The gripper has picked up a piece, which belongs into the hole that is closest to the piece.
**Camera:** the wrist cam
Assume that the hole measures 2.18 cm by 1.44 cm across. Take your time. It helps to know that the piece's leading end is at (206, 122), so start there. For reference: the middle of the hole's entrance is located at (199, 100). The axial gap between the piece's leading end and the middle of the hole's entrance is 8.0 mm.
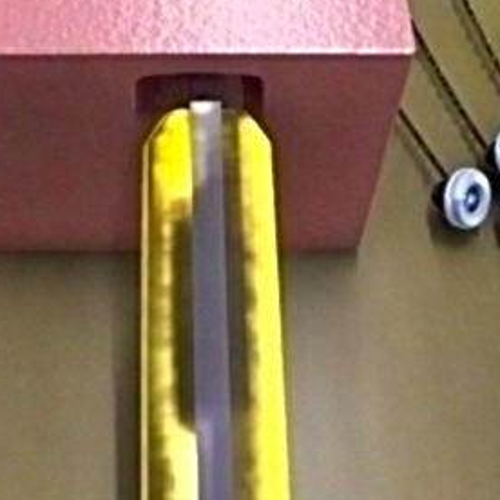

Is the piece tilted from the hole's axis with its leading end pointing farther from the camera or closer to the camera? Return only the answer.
closer
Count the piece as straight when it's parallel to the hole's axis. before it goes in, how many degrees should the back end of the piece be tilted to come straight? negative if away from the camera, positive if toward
+4°
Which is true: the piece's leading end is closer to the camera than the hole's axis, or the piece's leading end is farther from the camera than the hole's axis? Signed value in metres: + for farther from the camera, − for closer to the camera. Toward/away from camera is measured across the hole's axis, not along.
-0.005
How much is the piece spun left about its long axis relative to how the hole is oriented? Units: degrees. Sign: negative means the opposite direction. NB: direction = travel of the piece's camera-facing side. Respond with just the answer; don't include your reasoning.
2
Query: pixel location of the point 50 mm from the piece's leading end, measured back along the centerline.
(214, 446)
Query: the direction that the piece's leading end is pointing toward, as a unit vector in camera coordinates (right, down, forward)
[-0.03, -0.85, 0.53]
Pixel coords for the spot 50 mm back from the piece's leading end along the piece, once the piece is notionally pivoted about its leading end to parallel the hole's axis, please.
(213, 439)
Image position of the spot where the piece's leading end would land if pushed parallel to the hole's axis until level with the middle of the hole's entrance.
(205, 81)
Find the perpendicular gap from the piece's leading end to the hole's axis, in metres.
0.005 m
